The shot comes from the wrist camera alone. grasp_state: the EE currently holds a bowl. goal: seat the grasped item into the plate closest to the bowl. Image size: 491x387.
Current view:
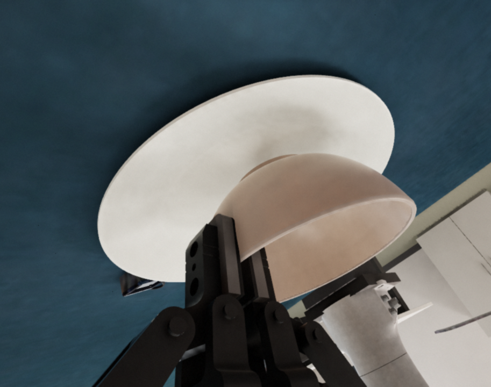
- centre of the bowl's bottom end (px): [275, 184]
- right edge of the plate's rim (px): [387, 146]
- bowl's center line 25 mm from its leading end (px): [291, 217]
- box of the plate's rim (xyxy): [108, 88, 387, 278]
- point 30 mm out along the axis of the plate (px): [281, 244]
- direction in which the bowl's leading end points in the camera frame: [-0.38, -0.79, 0.49]
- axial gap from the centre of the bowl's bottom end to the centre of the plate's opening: 3.9 mm
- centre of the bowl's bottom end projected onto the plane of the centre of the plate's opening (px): [273, 179]
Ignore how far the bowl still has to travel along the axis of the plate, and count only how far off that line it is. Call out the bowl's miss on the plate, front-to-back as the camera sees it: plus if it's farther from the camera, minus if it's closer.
-28.6 mm
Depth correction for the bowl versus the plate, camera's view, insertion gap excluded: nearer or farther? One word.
farther
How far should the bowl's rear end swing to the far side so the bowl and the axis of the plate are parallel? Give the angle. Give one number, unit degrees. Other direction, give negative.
-1.1
